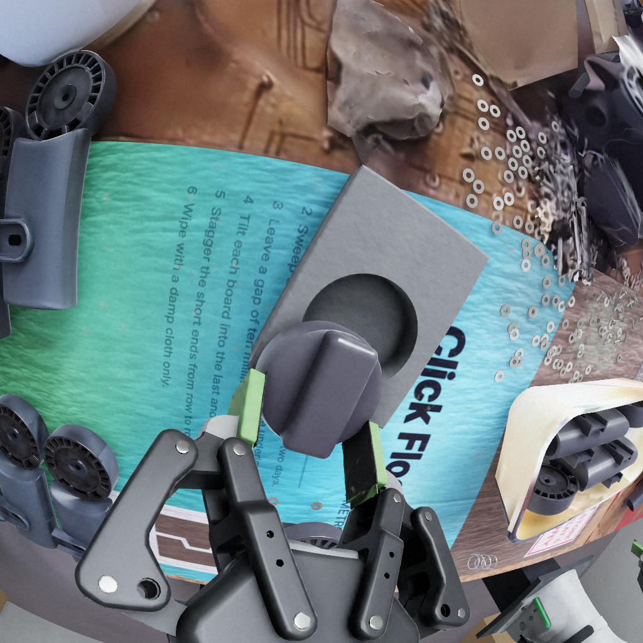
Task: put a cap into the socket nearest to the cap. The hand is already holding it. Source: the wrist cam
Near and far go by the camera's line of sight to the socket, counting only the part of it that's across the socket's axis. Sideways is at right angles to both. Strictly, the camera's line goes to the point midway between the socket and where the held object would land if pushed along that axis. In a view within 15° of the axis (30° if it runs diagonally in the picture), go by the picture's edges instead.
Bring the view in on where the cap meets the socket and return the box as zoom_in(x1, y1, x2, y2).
zoom_in(140, 190, 450, 500)
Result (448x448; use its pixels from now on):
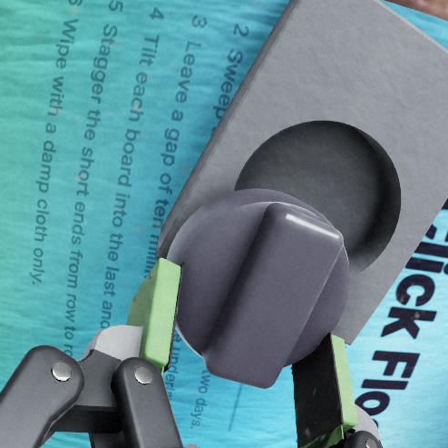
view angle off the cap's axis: 24 degrees
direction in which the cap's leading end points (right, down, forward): [-0.26, -0.16, 0.95]
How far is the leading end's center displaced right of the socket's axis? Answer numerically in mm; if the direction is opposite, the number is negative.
-31.6
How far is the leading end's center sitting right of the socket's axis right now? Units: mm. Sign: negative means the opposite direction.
-31.6
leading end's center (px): (252, 275)
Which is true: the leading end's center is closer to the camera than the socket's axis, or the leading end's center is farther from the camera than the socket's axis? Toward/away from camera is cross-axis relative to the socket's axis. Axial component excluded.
farther
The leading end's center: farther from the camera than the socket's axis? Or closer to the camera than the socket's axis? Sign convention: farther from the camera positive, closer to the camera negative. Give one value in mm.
9.1
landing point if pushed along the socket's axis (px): (250, 267)
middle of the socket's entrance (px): (319, 208)
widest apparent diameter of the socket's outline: 175 px
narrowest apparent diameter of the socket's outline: 162 px
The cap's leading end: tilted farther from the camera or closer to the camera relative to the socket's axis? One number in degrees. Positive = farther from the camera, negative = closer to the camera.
1
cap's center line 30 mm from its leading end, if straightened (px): (263, 318)
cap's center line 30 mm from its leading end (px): (278, 309)
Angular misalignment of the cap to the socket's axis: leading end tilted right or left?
left
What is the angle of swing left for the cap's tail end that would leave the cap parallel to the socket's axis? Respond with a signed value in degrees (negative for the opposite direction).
10
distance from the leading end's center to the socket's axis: 32.9 mm
